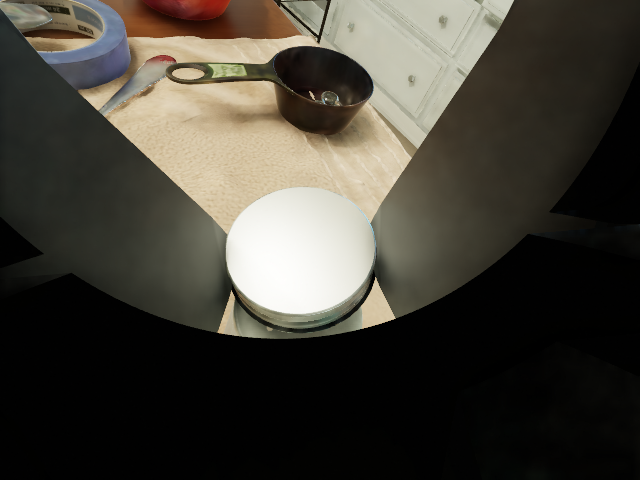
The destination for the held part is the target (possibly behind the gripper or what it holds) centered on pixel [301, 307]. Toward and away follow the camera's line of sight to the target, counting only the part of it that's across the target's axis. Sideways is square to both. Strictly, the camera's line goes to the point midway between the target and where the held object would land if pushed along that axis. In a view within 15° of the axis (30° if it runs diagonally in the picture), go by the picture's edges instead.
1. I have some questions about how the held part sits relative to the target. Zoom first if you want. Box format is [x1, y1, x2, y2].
[140, 160, 430, 450]
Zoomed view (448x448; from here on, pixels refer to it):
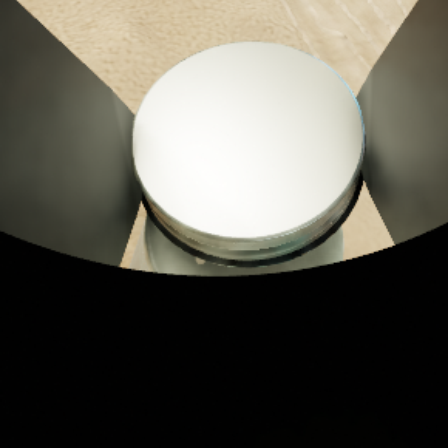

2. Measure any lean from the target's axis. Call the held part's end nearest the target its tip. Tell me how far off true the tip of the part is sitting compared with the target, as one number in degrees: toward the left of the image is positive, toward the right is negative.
-14°

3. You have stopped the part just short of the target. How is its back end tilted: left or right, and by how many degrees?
Left, 14°

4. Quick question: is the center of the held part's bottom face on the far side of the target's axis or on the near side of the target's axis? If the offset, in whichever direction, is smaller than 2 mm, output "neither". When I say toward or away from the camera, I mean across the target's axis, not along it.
Far side

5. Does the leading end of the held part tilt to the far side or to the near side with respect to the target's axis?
Far side

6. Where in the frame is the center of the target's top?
(248, 227)

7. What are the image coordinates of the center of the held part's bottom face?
(250, 157)

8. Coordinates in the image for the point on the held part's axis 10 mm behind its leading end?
(247, 129)

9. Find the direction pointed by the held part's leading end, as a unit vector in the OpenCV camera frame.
[0.01, 0.54, 0.84]

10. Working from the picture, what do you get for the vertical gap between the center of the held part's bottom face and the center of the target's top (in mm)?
6 mm

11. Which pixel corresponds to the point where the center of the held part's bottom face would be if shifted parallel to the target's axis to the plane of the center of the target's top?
(244, 172)

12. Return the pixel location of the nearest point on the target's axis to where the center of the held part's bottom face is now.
(256, 213)
